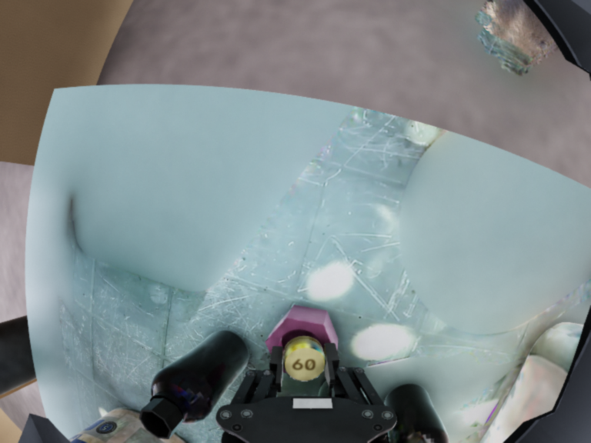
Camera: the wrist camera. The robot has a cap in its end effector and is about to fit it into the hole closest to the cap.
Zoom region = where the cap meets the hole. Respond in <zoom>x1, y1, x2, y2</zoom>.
<zoom>260, 300, 370, 410</zoom>
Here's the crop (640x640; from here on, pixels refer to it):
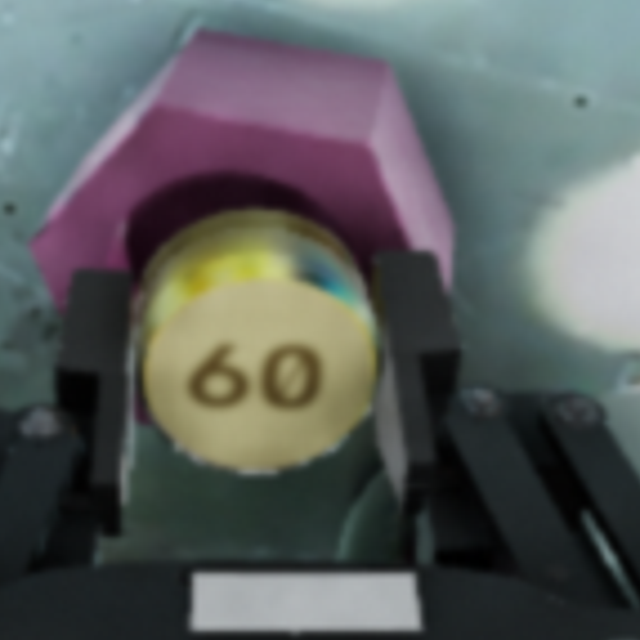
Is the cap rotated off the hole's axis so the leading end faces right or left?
Left
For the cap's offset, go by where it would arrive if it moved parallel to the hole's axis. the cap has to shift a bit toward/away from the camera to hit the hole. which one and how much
away, 1.0 mm
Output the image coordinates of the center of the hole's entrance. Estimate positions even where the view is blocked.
x=233, y=289
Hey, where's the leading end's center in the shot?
x=251, y=310
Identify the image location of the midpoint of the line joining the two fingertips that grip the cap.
x=251, y=312
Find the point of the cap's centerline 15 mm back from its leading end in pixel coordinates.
x=256, y=367
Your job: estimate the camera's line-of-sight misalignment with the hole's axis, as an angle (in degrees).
28 deg
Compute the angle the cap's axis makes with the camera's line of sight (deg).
27 deg
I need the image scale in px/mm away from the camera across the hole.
6.9
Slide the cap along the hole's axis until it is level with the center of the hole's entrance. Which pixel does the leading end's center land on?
x=258, y=290
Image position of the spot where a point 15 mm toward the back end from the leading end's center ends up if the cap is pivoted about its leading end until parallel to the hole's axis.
x=232, y=367
